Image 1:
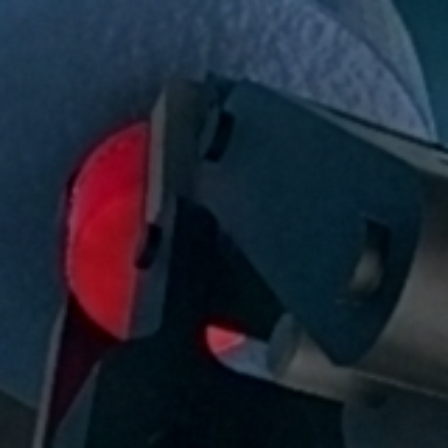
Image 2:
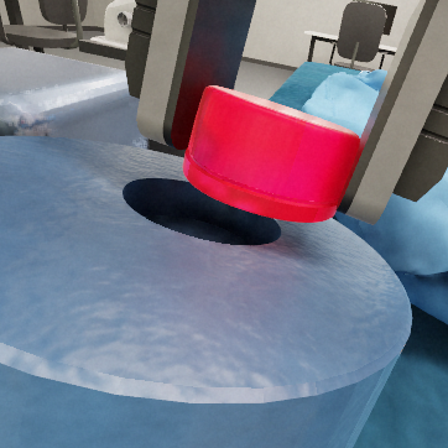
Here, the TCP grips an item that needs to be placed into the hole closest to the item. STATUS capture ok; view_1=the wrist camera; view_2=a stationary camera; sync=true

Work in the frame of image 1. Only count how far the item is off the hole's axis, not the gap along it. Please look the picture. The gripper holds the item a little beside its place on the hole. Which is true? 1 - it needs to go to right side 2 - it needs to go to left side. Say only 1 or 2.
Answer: 2

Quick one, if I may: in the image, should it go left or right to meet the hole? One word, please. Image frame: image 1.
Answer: left

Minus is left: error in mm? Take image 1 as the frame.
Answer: 2.1 mm

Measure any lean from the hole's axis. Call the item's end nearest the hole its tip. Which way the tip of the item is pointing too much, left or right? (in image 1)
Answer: It points too much to the left.

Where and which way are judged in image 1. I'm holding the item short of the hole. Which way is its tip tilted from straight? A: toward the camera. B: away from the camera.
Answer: A

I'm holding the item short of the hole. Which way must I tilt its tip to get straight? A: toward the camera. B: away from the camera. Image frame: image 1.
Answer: B

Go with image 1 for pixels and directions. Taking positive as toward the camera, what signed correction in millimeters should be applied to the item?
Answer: -9.0 mm
